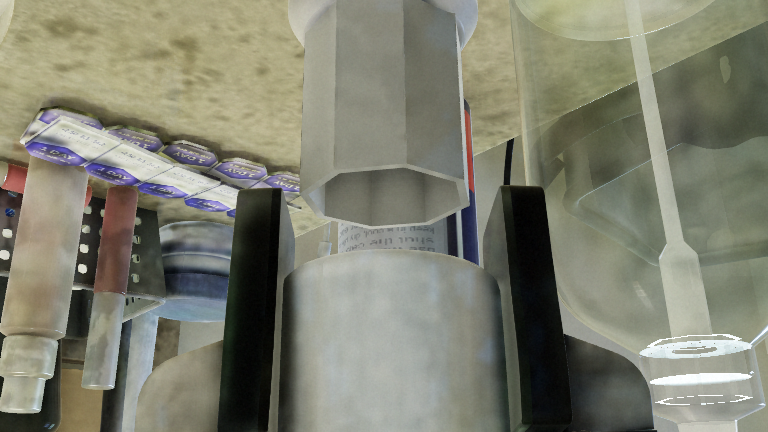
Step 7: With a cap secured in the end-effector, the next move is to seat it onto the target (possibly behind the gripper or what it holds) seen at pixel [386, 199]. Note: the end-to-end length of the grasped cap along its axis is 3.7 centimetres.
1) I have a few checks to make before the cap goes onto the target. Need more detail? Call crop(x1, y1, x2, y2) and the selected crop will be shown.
crop(190, 32, 590, 432)
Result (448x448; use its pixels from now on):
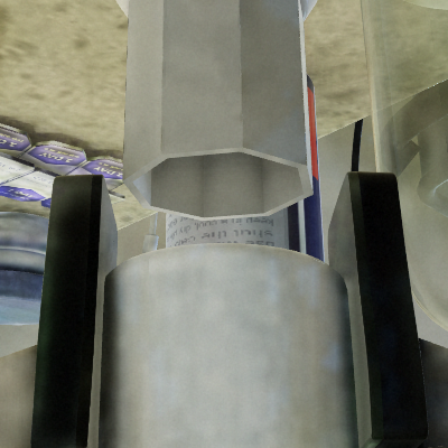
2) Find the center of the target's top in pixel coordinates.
(219, 188)
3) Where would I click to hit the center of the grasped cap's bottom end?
(223, 281)
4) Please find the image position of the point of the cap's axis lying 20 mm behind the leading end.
(224, 422)
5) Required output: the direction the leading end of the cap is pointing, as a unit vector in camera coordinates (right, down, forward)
[0.00, -0.91, 0.42]
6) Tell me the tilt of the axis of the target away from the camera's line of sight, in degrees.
68 degrees
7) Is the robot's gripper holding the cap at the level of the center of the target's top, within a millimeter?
no
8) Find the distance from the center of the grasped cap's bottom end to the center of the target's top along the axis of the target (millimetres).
15.7 mm
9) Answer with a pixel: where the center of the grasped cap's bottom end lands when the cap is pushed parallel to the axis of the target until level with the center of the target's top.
(222, 182)
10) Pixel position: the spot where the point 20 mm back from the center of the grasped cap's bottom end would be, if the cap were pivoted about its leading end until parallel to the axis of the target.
(225, 423)
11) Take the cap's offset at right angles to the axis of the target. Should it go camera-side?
No.
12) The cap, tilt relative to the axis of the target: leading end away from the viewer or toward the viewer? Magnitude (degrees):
away, 4 degrees
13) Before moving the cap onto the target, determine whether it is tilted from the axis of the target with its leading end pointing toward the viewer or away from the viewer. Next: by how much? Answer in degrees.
away, 4 degrees
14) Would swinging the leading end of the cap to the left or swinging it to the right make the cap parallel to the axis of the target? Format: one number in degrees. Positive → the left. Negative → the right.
0
